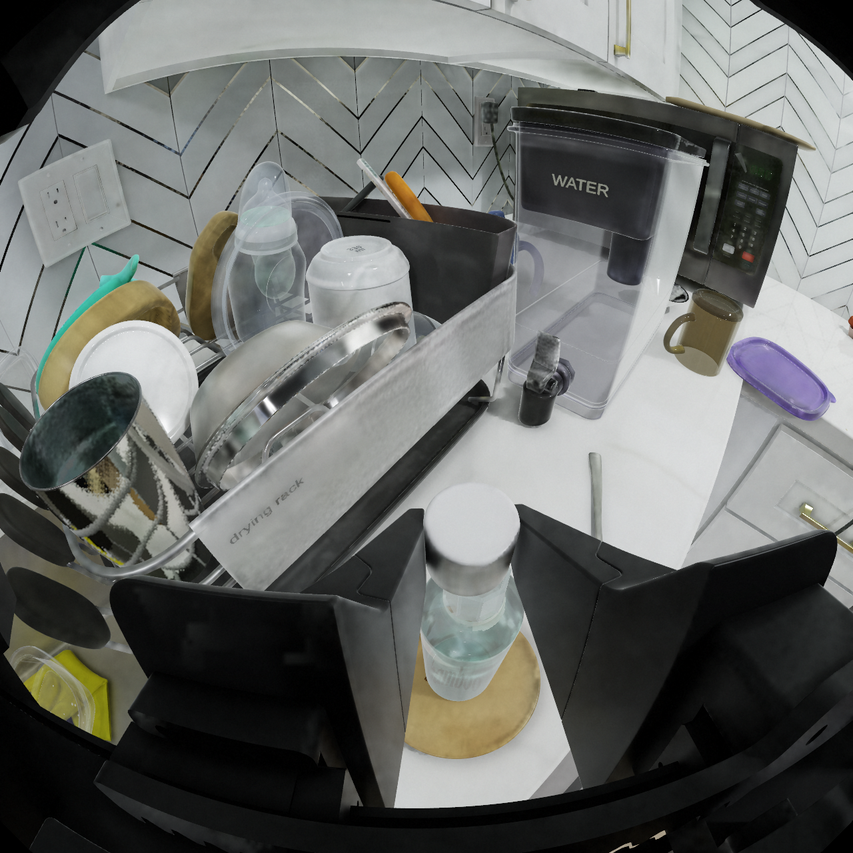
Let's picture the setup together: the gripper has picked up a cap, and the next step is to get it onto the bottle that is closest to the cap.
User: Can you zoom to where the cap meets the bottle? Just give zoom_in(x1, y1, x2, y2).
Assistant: zoom_in(370, 470, 520, 620)
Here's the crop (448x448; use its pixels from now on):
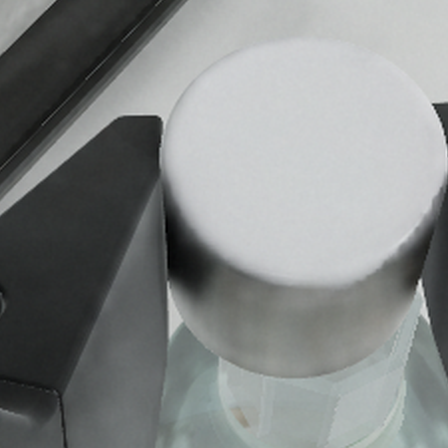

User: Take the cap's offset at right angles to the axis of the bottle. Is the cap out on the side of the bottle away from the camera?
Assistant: Yes

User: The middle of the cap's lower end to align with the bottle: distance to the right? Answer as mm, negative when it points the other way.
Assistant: 4

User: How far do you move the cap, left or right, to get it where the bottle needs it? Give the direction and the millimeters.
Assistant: 4 mm right

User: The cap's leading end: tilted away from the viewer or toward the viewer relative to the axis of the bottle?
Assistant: Away

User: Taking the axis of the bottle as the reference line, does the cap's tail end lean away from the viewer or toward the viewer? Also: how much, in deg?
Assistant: 3.1° toward
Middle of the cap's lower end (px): (293, 263)
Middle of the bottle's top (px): (327, 308)
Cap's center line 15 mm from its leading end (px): (301, 186)
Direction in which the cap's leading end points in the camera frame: [0.04, 0.69, 0.73]
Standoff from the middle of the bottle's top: 3 mm
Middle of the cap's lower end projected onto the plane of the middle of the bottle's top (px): (290, 280)
